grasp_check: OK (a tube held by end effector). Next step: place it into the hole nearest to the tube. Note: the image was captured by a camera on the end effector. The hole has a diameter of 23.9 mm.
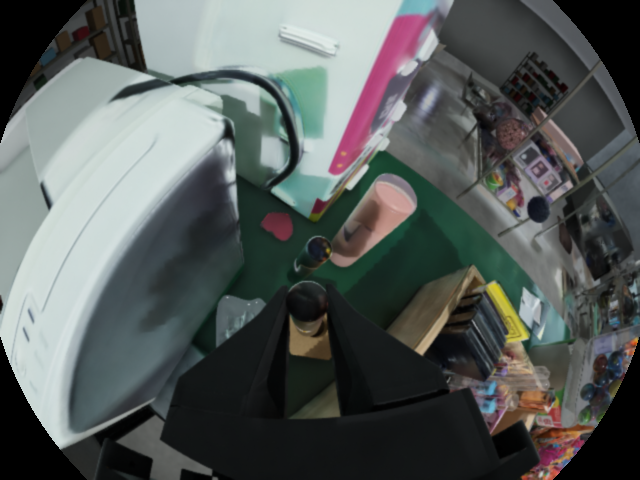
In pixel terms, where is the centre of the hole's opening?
(316, 325)
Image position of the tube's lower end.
(307, 325)
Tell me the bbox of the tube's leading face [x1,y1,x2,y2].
[296, 314, 318, 336]
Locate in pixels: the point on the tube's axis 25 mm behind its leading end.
(307, 321)
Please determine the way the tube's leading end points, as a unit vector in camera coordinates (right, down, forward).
[-0.05, 0.47, 0.88]
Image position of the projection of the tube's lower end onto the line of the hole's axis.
(320, 325)
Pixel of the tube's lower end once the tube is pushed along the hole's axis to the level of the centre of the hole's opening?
(304, 325)
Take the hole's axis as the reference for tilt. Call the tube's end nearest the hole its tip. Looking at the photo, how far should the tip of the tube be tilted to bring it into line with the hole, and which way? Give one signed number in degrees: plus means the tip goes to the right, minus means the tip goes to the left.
-9°
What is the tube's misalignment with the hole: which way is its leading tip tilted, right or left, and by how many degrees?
Right, 9 degrees
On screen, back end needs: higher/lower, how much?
Lower, 6°
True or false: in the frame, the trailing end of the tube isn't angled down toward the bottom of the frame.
True
